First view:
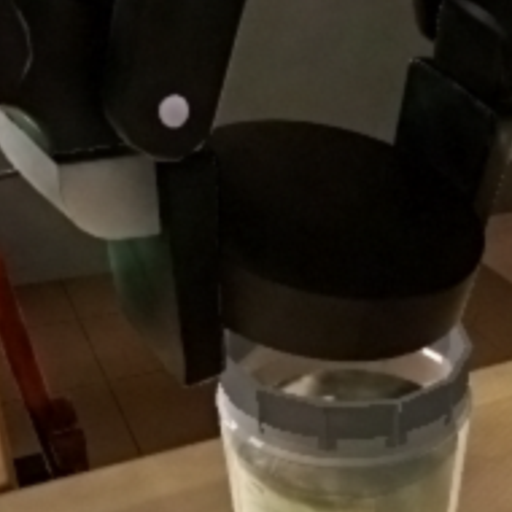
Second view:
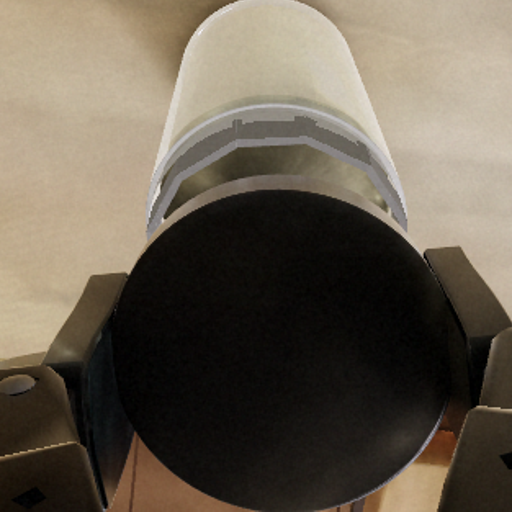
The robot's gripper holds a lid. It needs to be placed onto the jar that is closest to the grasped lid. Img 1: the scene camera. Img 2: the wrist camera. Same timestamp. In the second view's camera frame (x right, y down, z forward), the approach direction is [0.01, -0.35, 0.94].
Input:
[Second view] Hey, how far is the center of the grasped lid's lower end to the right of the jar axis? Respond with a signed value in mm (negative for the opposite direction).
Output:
+0.4
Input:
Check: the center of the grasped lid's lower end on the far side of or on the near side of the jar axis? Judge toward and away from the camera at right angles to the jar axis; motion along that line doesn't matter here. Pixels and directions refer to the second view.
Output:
far side
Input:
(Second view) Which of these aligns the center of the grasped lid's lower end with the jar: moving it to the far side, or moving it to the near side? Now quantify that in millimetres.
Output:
6.5 mm to the near side
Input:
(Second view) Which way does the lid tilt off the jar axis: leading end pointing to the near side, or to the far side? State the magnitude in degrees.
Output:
14° to the far side
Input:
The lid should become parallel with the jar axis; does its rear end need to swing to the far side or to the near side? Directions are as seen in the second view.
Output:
far side
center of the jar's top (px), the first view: [348, 334]
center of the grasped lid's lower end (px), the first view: [324, 264]
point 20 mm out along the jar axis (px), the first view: [347, 225]
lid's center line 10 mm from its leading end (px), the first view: [331, 214]
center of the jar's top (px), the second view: [277, 256]
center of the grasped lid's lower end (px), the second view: [281, 325]
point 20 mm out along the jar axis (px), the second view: [278, 326]
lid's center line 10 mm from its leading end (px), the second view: [282, 350]
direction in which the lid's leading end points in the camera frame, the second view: [0.02, -0.11, 0.99]
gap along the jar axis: 10.9 mm
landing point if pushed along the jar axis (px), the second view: [280, 288]
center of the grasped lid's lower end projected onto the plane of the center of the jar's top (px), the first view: [326, 320]
